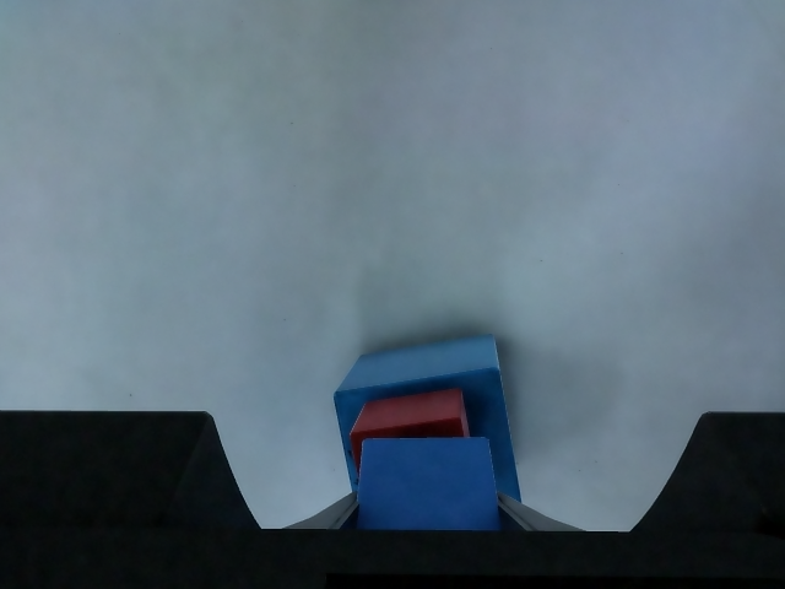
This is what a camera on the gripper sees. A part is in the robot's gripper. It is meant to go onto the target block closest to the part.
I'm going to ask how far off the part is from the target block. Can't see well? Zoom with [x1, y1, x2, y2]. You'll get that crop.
[330, 280, 600, 550]
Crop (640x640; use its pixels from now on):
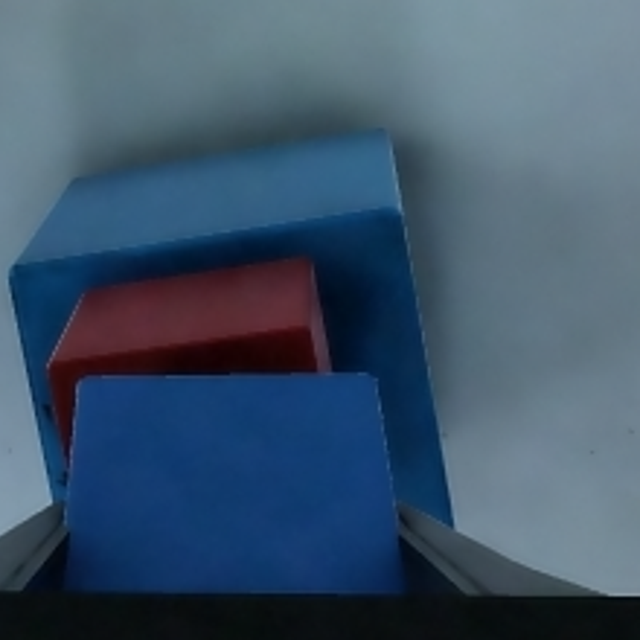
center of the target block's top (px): (201, 479)
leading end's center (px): (227, 482)
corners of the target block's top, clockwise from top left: (43, 363), (311, 325), (359, 594), (96, 626)
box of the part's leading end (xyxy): [76, 369, 375, 586]
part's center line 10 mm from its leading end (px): (229, 556)
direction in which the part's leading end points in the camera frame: [0.03, -0.47, 0.88]
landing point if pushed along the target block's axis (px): (231, 459)

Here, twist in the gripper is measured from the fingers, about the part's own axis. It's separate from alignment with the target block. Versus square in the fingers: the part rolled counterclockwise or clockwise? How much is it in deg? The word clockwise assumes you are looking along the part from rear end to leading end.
counterclockwise, 1°

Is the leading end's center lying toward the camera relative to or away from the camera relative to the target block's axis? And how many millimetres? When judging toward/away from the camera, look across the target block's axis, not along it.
toward, 2.8 mm

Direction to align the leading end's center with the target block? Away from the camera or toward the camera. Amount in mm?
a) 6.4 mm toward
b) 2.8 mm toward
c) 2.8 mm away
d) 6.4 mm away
c

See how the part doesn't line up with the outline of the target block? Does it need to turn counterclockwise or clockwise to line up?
counterclockwise

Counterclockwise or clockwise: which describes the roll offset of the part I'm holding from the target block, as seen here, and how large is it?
Clockwise, 10°.

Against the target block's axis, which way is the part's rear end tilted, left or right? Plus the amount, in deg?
right, 7°

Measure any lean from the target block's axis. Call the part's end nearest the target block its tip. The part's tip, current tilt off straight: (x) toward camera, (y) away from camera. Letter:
x

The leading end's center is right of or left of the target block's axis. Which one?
right
